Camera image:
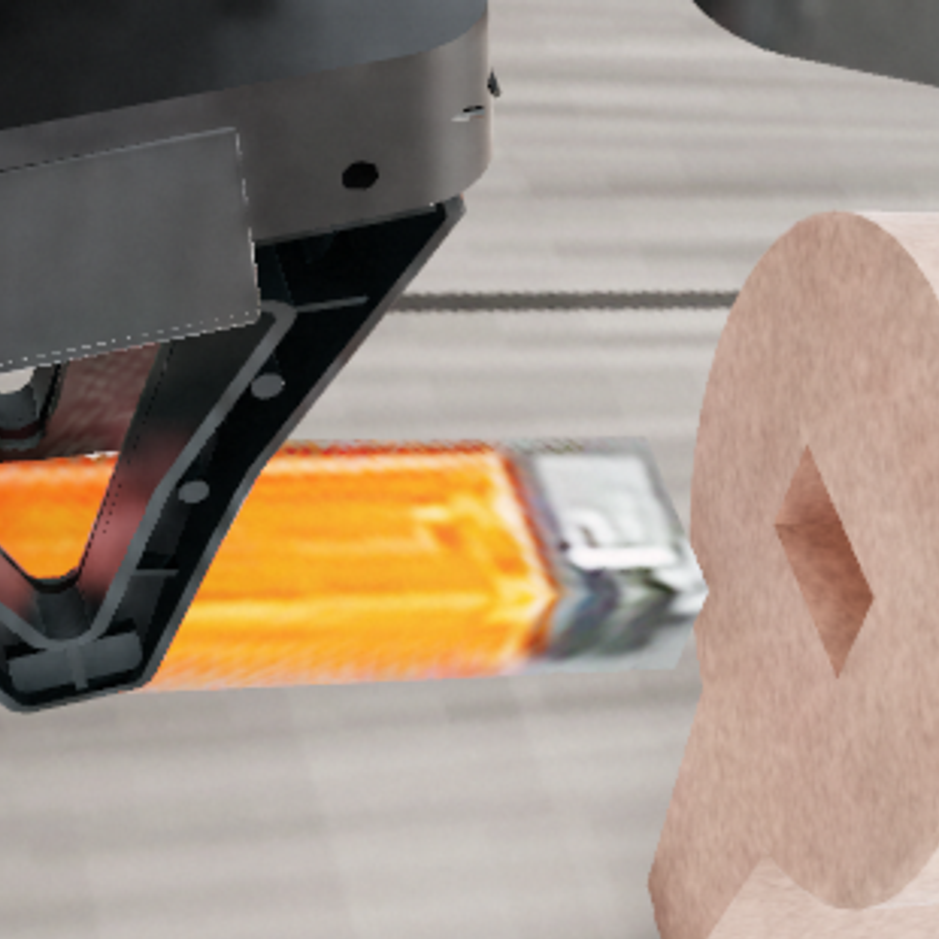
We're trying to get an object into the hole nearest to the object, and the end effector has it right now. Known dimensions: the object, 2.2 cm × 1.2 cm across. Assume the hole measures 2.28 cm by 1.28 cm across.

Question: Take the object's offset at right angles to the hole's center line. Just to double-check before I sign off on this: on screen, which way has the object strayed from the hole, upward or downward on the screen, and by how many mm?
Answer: Upward, 1.4 mm

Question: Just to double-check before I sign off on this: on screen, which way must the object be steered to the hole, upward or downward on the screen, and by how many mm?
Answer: Downward, 1.4 mm

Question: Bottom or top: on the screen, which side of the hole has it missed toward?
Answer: top

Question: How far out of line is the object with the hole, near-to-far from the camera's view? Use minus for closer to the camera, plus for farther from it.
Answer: -1.9 mm

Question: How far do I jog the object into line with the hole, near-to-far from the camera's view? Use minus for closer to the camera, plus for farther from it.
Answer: +1.9 mm
